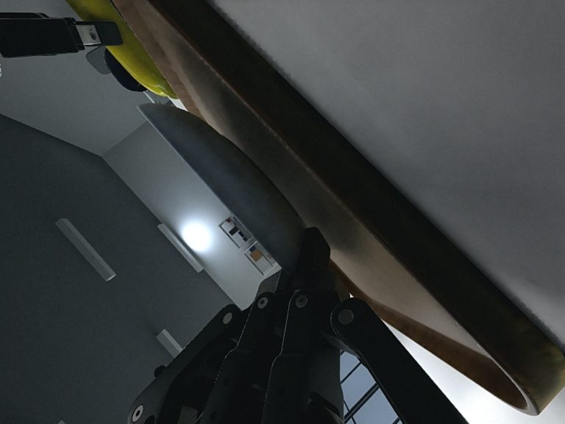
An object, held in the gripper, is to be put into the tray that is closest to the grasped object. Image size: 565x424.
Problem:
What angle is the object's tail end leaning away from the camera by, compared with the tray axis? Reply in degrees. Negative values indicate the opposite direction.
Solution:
-2
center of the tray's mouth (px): (269, 187)
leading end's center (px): (264, 192)
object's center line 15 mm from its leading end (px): (250, 204)
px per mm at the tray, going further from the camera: 0.2
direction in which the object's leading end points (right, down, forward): [0.73, -0.67, 0.14]
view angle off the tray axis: 82°
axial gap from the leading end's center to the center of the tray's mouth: 5.0 mm
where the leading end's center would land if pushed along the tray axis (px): (268, 188)
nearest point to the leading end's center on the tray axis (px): (264, 191)
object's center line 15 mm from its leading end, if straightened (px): (250, 204)
